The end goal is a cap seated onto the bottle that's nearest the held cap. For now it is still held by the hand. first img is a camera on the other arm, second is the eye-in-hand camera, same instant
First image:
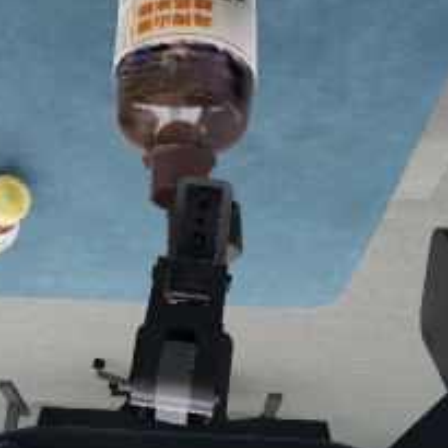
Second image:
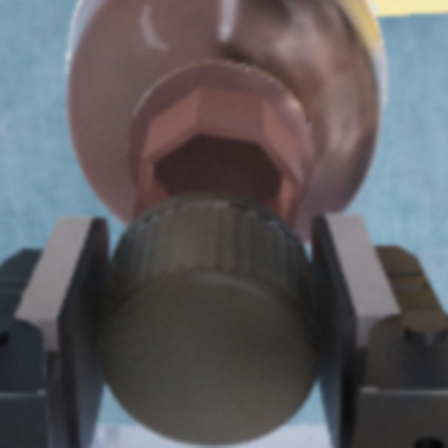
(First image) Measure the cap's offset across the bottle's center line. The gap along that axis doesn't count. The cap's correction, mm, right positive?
-10.7 mm

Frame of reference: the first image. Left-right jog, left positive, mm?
10.7 mm

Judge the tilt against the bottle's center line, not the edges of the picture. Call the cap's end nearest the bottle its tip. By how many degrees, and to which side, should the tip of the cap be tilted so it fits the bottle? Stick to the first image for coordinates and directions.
4° to the right

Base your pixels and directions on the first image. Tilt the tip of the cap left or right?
Right

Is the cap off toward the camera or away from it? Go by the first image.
away
